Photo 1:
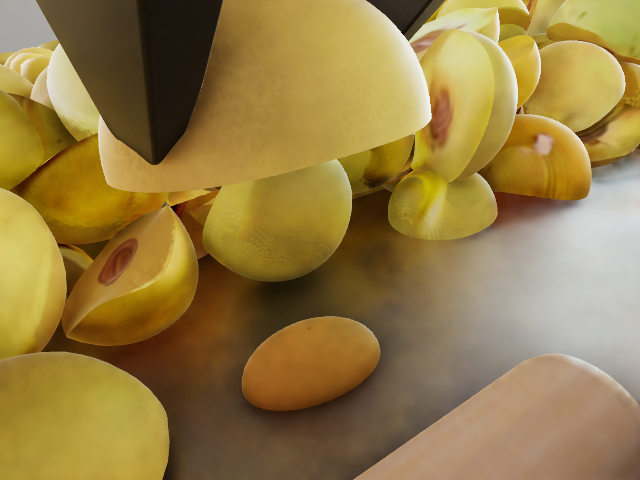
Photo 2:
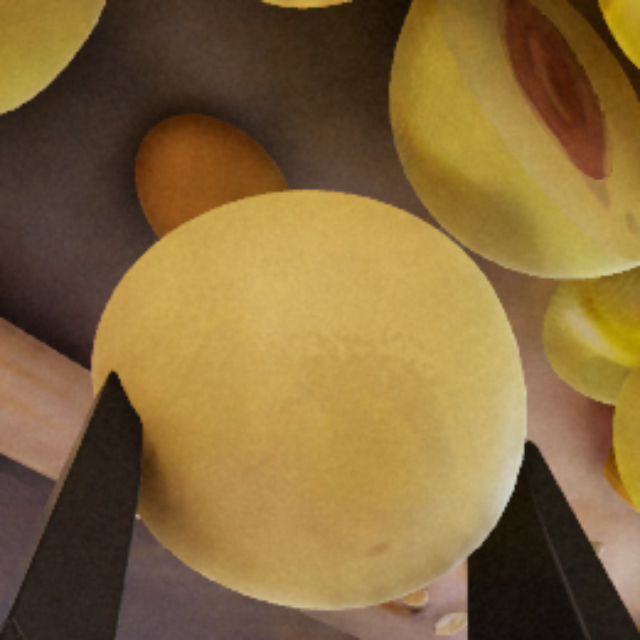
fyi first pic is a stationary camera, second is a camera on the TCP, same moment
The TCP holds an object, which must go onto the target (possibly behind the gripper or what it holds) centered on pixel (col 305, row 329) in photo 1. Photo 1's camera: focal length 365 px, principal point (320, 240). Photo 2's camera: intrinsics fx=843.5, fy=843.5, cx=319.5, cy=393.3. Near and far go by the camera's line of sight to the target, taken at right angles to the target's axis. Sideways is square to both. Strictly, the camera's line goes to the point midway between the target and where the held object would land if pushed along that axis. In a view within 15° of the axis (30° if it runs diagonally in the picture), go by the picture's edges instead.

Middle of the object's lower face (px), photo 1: (276, 137)
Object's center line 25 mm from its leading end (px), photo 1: (246, 6)
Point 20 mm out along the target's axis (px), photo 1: (292, 267)
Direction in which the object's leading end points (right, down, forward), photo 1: [0.17, 0.87, 0.46]
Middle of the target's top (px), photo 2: (235, 230)
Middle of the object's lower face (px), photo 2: (318, 396)
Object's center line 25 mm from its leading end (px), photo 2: (362, 515)
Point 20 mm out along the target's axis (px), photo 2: (260, 279)
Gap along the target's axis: 52.8 mm
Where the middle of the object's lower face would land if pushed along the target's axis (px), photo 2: (239, 240)
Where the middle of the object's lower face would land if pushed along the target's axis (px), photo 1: (313, 328)

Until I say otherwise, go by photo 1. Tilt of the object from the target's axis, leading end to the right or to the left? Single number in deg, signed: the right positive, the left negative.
1

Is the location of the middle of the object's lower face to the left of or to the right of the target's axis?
Right

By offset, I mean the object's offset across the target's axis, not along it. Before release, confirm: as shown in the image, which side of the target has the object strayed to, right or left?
Right

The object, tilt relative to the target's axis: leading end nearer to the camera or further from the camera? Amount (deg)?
Further, 4 degrees
